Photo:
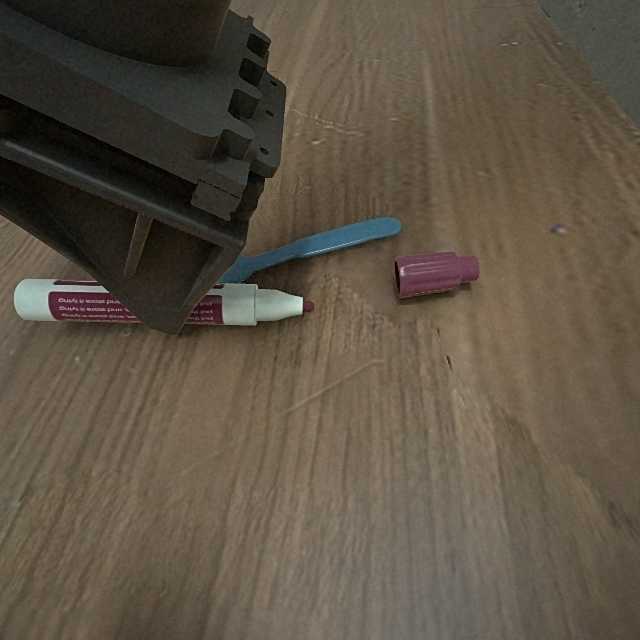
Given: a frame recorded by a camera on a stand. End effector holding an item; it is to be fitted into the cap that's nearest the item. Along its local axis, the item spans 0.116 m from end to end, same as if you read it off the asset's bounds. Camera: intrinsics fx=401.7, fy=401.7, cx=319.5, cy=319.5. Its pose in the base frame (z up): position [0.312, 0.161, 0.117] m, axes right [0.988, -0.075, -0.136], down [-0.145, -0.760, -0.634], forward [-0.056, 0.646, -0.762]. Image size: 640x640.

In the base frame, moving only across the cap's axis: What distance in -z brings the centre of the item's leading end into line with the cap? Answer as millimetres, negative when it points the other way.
-6.7
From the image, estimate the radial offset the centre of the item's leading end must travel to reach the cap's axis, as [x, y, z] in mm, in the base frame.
[0.1, 3.9, 6.7]
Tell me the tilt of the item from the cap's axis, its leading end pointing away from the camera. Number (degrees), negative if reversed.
9
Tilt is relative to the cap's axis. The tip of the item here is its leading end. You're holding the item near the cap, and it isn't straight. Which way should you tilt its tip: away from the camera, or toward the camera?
toward
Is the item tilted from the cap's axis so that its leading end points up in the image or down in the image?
Down
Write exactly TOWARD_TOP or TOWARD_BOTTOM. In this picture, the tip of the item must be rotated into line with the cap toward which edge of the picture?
TOWARD_TOP
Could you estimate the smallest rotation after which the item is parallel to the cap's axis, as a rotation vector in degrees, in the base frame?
[-1, -12, 0]
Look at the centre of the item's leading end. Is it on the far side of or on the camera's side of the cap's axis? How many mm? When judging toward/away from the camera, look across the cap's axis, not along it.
Can't tell exactly from this view: probably between 2.0 mm to the camera's side and 14.0 mm to the far side. A closer look or another angle would help.
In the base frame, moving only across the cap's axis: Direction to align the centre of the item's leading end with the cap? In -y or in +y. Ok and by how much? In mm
3.9 mm +y
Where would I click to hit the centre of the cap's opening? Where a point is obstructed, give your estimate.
(397, 277)
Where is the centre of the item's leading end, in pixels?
(314, 306)
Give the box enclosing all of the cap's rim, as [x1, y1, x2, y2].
[394, 260, 400, 294]
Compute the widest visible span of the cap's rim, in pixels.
35
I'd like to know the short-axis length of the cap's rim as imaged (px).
4
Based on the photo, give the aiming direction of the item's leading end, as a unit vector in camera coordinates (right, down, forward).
[1.00, 0.02, 0.07]
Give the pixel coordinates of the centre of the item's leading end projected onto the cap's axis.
(311, 288)
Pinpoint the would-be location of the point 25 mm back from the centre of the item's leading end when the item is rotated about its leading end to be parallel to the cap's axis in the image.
(256, 313)
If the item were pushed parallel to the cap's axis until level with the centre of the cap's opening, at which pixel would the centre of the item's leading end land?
(399, 295)
